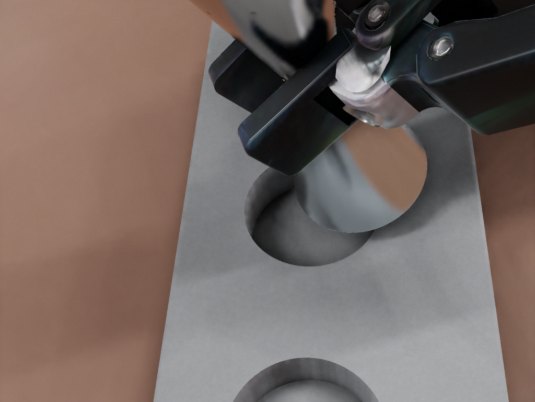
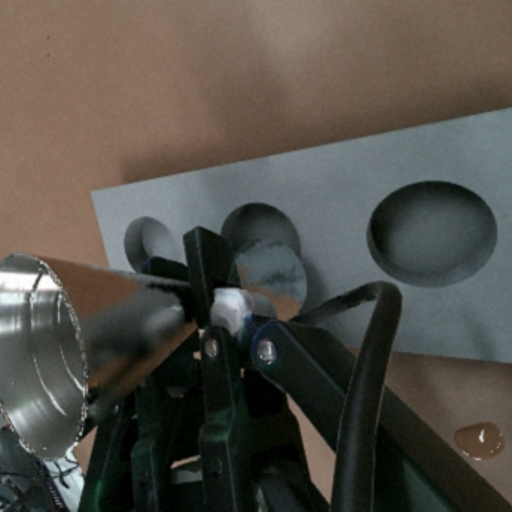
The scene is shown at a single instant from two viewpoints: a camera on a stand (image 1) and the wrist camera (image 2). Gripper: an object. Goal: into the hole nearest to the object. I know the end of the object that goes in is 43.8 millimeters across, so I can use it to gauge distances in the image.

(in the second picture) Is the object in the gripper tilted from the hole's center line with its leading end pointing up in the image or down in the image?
down
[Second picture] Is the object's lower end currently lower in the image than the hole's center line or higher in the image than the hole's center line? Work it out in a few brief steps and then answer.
Leading end at (265, 281), hole at (258, 245)
Gap along the axis ≈ 11.0 mm
Pushed straight in, it lands at (272, 273)
Its miss has a component of 25.5 px down in the image
Scale that way ≈ 1.76 px/mm
Offset = 25.5 / 1.76 = 14.5 mm
So: lower
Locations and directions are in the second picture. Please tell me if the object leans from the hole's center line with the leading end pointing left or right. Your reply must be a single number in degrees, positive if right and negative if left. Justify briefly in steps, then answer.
Leading end at (265, 281)
50 mm back along its center line: (204, 299)
If it were straight, that would be at (218, 328)
The difference has a component of 16.6 px left
At about 2.34 px/mm, that's 16.6 / 2.34 = 7.1 mm
Its tail end leans asin(7.1 / 50) = 8° that way, so its leading end points right
So: 8
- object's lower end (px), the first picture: (358, 172)
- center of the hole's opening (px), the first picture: (311, 206)
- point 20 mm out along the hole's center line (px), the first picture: (307, 171)
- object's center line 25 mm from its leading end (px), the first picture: (339, 130)
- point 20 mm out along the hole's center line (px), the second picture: (242, 256)
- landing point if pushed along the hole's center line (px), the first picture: (359, 191)
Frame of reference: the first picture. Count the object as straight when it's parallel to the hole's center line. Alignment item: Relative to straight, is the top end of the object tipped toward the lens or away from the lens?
The top end is tipped 5° toward the lens.
